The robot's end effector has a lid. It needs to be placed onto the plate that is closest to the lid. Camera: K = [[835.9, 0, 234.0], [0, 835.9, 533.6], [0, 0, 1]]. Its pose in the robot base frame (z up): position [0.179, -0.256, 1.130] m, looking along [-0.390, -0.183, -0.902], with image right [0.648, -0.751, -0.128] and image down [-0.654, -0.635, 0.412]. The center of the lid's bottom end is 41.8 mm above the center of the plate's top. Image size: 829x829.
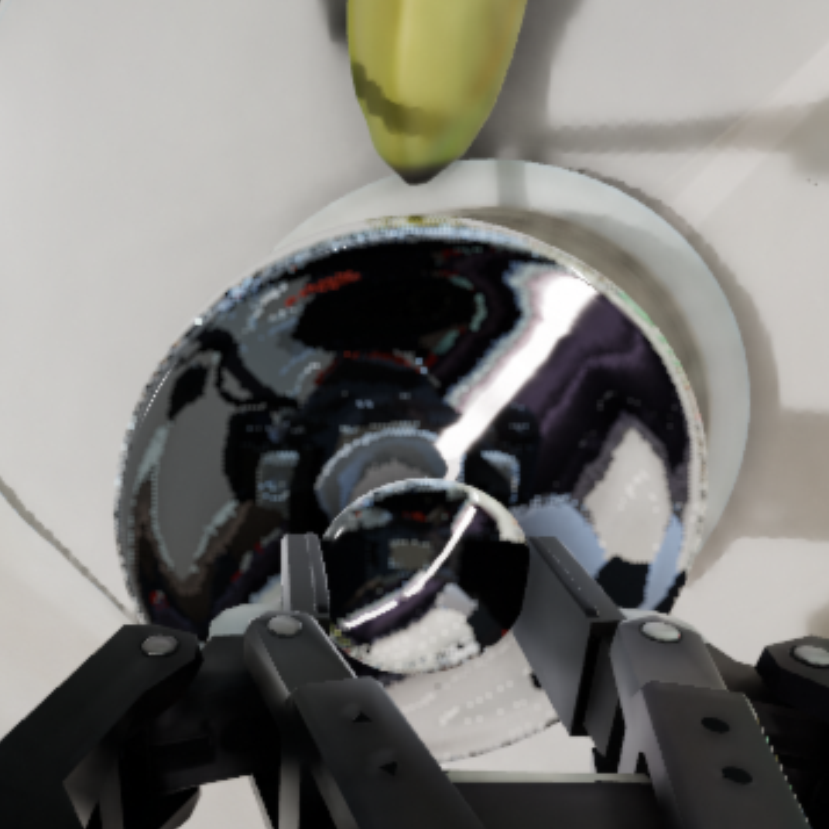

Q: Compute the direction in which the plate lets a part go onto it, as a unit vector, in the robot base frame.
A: [0.00, 0.00, -1.00]
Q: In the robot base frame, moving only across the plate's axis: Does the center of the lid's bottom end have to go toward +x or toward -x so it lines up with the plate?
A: +x
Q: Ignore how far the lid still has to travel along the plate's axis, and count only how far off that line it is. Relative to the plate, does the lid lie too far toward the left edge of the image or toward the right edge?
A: It lies too far toward the left edge.
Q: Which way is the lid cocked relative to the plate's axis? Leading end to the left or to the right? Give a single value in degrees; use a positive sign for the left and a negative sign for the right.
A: 5
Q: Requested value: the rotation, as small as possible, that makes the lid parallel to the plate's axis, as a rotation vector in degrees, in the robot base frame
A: [-3, -4, 0]
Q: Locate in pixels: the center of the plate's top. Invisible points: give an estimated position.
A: [457, 452]
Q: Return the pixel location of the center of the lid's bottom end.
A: [394, 508]
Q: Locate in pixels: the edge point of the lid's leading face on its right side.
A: [680, 433]
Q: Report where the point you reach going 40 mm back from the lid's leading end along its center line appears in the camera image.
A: [421, 586]
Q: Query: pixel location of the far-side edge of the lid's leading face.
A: [449, 726]
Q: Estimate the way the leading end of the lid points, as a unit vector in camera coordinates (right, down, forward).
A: [0.04, -0.40, 0.91]
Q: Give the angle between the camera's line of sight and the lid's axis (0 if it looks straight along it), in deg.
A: 23 degrees
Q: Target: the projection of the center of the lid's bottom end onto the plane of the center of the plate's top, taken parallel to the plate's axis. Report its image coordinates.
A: [388, 452]
